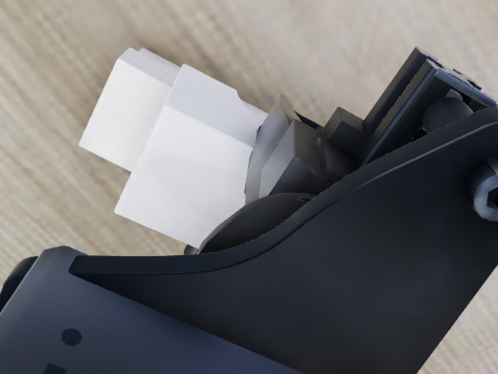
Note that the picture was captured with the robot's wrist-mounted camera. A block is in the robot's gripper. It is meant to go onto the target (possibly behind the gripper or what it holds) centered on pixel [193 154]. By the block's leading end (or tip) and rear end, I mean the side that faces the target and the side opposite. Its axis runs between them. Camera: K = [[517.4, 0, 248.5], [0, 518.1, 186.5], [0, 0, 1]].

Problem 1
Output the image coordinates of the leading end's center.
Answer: (264, 161)

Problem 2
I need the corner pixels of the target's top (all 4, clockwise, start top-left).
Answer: (117, 56), (309, 162), (257, 237), (76, 146)

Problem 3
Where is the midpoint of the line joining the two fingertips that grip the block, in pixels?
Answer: (272, 197)

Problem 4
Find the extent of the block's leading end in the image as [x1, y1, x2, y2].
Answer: [139, 62, 388, 243]

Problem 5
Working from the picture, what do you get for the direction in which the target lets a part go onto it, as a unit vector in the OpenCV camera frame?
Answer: [0.02, -0.45, 0.89]

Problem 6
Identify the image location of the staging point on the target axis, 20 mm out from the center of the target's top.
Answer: (184, 185)

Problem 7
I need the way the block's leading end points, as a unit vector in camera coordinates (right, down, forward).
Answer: [0.01, -0.50, 0.87]

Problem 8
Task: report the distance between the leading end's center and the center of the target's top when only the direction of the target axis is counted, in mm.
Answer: 7.5 mm

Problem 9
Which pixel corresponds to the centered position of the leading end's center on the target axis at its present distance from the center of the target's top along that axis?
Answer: (189, 164)

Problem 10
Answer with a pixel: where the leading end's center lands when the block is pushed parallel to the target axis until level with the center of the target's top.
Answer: (263, 150)

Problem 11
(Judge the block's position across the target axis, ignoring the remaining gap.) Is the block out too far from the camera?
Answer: No

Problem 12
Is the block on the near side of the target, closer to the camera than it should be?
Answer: Yes

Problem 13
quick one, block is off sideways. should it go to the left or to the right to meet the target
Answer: to the left

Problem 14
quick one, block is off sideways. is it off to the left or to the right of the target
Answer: to the right

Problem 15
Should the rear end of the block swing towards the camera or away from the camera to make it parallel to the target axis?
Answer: towards

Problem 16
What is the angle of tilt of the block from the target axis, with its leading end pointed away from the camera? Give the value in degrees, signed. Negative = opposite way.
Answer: -3

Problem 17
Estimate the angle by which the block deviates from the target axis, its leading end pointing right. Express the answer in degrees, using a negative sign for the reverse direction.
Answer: -1

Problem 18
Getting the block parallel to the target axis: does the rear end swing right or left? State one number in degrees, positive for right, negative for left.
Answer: -1

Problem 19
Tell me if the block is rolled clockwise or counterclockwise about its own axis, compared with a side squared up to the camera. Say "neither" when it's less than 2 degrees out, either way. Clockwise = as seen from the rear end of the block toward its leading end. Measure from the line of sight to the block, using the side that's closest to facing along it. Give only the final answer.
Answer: clockwise

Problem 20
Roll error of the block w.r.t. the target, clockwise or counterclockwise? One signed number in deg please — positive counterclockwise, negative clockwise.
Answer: 2

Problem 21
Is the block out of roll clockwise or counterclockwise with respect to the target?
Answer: counterclockwise
